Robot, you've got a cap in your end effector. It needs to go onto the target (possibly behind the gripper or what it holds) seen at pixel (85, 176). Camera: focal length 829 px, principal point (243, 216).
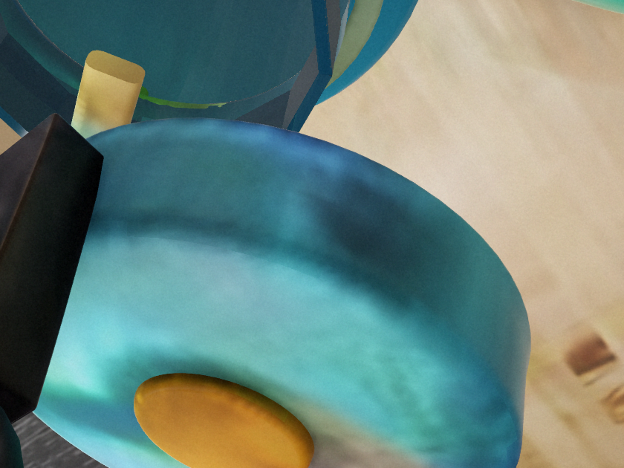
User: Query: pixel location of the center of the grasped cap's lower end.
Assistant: (263, 309)

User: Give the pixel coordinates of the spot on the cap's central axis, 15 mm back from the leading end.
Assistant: (232, 404)

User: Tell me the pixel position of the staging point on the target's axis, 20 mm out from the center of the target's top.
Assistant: (44, 263)

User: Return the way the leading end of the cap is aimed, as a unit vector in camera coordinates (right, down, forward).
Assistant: [0.27, -0.72, 0.64]

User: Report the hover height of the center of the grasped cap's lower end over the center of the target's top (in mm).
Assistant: 27

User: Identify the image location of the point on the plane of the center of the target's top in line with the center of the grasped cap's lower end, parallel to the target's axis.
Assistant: (289, 178)

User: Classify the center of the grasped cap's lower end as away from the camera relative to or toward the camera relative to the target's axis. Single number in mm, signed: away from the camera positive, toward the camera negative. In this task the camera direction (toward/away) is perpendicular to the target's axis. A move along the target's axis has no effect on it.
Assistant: -14

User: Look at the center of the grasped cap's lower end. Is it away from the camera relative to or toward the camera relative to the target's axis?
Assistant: toward

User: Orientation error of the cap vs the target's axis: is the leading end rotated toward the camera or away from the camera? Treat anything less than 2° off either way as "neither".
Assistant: toward

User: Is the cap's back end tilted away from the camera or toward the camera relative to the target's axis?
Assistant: away

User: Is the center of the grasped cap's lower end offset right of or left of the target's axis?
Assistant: right

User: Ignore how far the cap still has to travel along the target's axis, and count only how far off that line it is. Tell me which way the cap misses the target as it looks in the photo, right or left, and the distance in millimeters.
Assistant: Right, 32 millimeters
